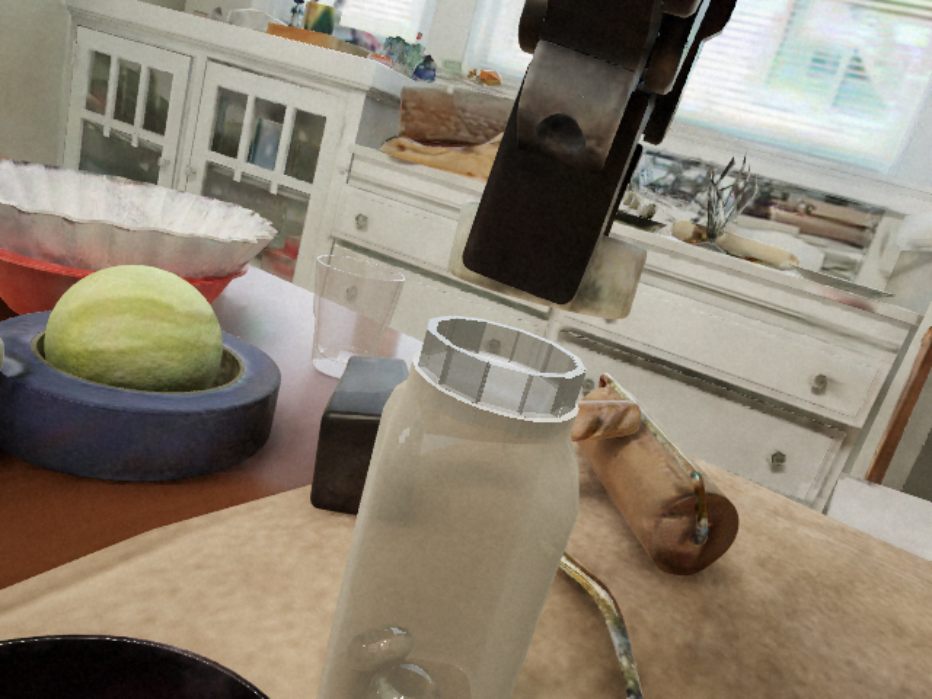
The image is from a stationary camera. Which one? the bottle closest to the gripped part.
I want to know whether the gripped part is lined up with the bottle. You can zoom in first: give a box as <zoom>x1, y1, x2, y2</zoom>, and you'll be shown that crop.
<zoom>350, 190, 660, 500</zoom>
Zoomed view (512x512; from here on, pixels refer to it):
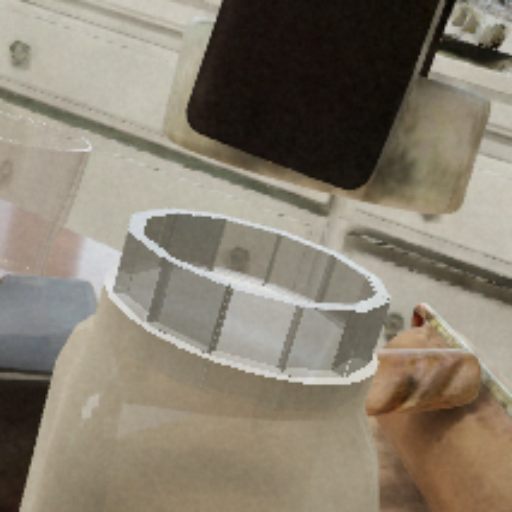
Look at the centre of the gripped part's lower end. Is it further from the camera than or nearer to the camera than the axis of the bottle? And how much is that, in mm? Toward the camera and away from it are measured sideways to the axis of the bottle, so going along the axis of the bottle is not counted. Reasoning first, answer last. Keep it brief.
Bottom at (306, 173), bottle at (259, 255)
Gap along the axis ≈ 11.0 mm
Pushed straight on, it lands at (283, 250)
Its miss has a component of 11.3 px further from the camera
Scale that way ≈ 1.86 px/mm
Offset = 11.3 / 1.86 = 6.1 mm
Answer: further, 6.1 mm
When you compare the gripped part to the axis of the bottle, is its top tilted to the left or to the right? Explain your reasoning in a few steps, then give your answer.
Bottom at (306, 173)
10 mm back along its center line: (327, 98)
If it were straight, that would be at (329, 99)
The difference has a component of 2.3 px to the left
At about 7.74 px/mm, that's 2.3 / 7.74 = 0.3 mm
Its top leans asin(0.3 / 10) = 2° that way, so its bottom points to the right
Answer: left
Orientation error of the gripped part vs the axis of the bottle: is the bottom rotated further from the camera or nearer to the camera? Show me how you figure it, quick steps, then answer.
If it were straight, the gripped part would be seen about 80° from end-on
It's seen about 85° from end-on
Its top leans 85 - 80 = 5° further from the camera, so its bottom points nearer to the camera
Answer: nearer
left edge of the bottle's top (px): (129, 216)
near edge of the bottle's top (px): (246, 292)
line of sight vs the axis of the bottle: 75 degrees
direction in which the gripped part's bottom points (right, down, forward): [-0.24, 0.95, 0.19]
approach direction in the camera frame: [-0.26, 0.92, 0.28]
